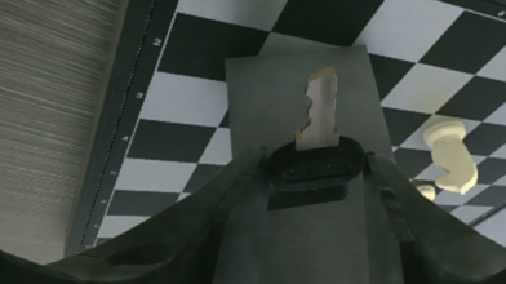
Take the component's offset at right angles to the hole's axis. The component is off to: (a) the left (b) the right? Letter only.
b
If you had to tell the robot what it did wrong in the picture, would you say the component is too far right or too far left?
I'd say it's too far right.
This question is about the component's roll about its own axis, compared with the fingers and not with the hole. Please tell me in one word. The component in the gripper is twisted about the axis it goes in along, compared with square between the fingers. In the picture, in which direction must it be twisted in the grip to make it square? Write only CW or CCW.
CW
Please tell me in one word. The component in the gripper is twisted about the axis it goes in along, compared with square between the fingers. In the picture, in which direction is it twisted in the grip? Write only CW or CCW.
CCW
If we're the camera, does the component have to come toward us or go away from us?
away from us
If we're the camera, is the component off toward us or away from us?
toward us
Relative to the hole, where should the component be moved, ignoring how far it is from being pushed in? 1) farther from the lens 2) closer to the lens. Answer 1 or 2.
1
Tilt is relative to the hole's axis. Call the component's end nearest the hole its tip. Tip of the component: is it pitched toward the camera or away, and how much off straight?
Away, 6°
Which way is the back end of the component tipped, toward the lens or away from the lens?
Toward the lens
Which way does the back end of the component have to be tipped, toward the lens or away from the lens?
Away from the lens
